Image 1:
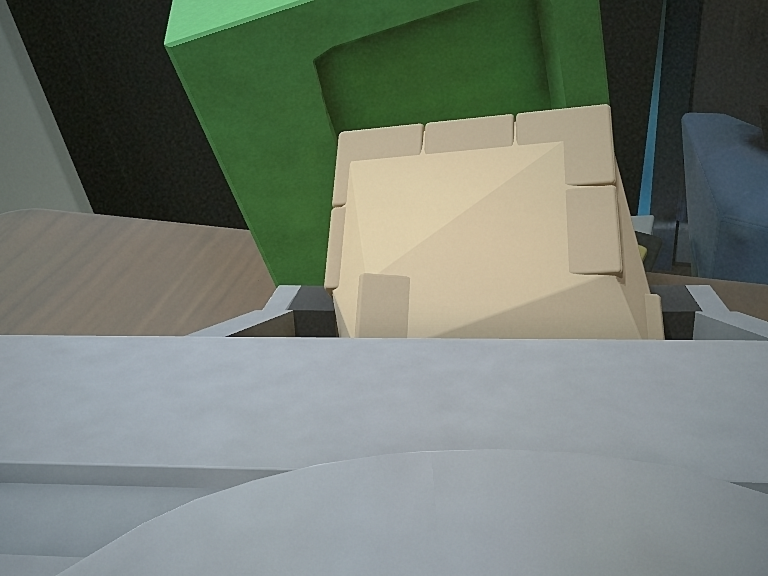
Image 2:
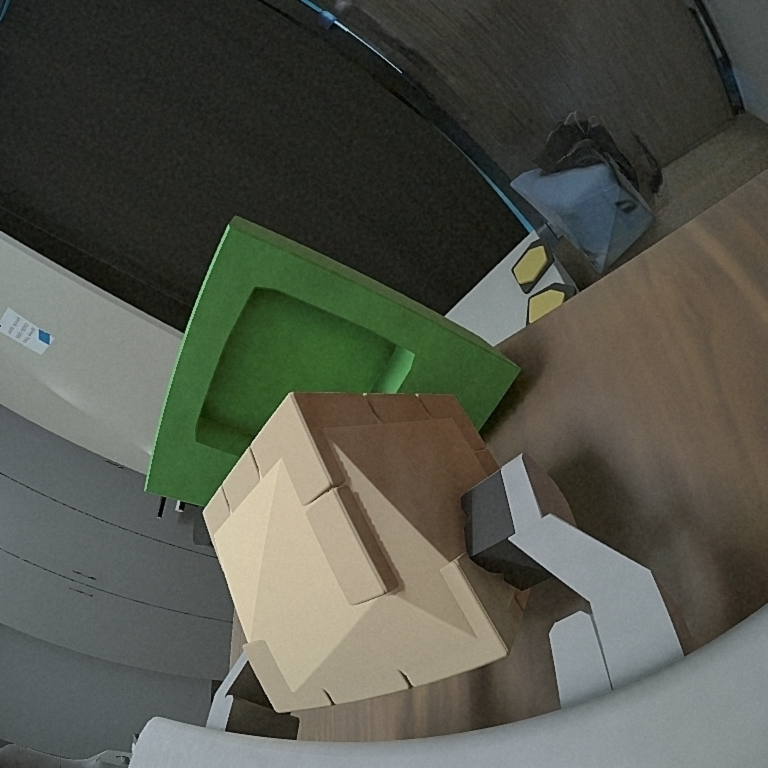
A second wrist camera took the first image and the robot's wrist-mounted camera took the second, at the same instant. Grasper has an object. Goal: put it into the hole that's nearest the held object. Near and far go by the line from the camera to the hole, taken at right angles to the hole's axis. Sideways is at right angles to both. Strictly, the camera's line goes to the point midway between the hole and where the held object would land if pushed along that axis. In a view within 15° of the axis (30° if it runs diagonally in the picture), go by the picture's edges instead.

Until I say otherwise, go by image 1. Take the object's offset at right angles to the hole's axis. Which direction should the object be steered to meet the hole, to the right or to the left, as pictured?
It should be steered to the left.

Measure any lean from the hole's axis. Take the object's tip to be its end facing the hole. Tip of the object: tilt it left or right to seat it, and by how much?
Left by 21°

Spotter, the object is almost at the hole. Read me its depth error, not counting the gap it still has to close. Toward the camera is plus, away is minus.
-2 mm

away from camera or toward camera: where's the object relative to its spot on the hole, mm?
away from camera, 2 mm

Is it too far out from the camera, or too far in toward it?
Too far out from the camera, 2 mm.

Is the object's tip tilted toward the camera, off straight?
Yes.

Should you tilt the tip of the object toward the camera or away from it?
away
